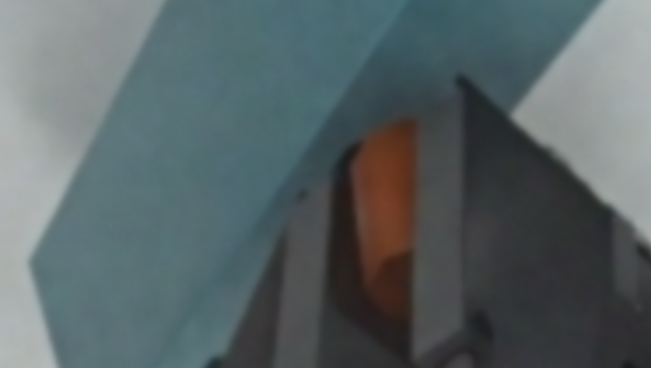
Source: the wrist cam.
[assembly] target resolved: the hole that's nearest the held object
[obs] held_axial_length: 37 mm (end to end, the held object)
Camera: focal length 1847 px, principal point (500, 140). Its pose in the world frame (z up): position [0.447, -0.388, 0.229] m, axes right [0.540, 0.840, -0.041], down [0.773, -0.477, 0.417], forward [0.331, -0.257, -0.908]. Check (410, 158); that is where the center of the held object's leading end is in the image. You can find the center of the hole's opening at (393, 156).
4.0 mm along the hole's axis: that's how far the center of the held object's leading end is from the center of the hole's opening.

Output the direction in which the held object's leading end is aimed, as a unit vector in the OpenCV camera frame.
[-0.14, -0.71, 0.69]
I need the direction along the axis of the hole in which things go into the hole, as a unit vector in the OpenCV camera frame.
[-0.35, -0.84, 0.42]
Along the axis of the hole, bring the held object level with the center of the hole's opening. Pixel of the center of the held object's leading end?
(398, 127)
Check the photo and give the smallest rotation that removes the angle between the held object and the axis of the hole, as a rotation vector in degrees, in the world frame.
[-2, 21, 2]
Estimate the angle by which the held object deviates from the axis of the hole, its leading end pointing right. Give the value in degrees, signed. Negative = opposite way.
9
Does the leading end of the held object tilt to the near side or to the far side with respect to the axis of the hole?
far side
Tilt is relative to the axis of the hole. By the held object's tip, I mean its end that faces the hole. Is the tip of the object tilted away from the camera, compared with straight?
Yes
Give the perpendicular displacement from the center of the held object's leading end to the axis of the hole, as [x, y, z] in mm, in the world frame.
[4.0, -3.8, -3.9]
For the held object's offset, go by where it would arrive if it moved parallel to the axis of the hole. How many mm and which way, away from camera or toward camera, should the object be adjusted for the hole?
6.5 mm away from the camera.
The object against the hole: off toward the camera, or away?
toward the camera
